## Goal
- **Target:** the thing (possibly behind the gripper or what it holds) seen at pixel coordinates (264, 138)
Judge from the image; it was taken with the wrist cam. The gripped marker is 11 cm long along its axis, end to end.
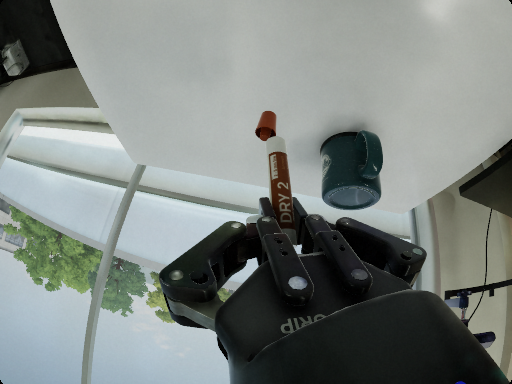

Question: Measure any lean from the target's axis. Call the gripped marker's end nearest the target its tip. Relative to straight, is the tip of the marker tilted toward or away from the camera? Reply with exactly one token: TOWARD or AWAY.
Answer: AWAY
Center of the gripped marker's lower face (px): (275, 142)
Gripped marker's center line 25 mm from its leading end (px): (278, 166)
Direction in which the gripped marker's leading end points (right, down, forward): [-0.03, -0.88, 0.47]
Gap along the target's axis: 2 mm
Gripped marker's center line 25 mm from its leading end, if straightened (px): (271, 166)
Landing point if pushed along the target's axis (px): (275, 140)
